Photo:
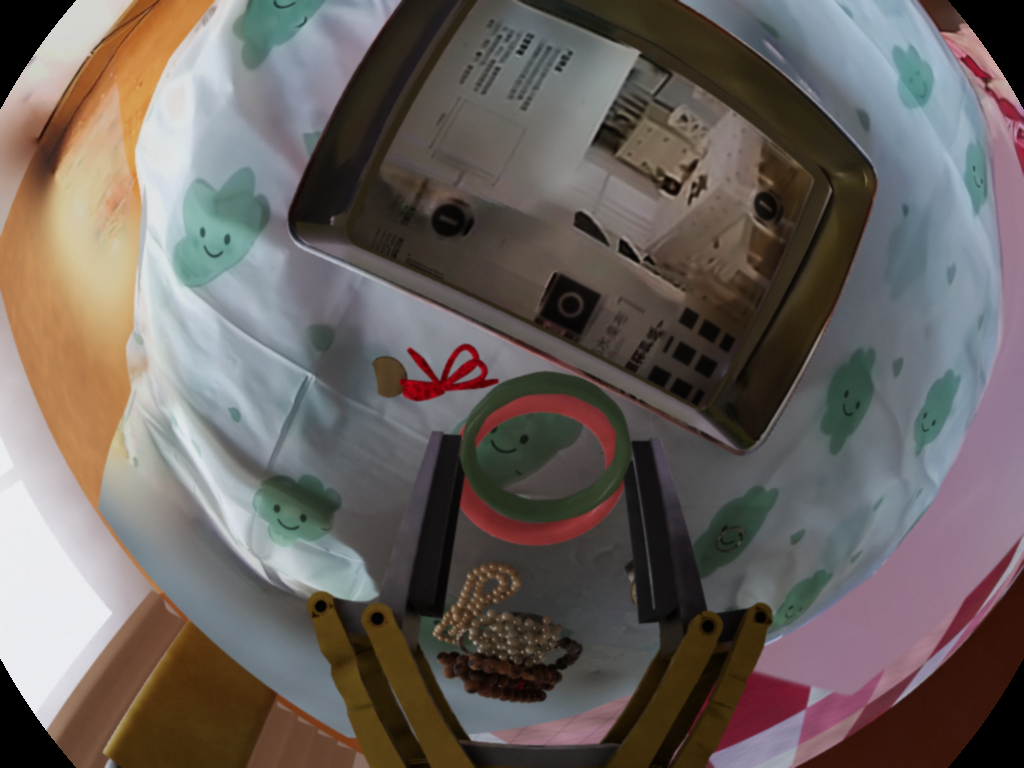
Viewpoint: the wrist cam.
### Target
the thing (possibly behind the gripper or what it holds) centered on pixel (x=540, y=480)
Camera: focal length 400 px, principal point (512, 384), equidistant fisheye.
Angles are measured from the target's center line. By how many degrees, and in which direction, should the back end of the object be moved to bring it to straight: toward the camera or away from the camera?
7°, toward the camera
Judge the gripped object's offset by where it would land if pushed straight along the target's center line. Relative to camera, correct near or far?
Far
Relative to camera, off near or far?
Near
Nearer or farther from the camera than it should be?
nearer
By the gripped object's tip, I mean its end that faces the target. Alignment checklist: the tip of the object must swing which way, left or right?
left
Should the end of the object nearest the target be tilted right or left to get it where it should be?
left
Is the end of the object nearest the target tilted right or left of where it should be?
right
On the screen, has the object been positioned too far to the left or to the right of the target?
It has been positioned too far to the right.
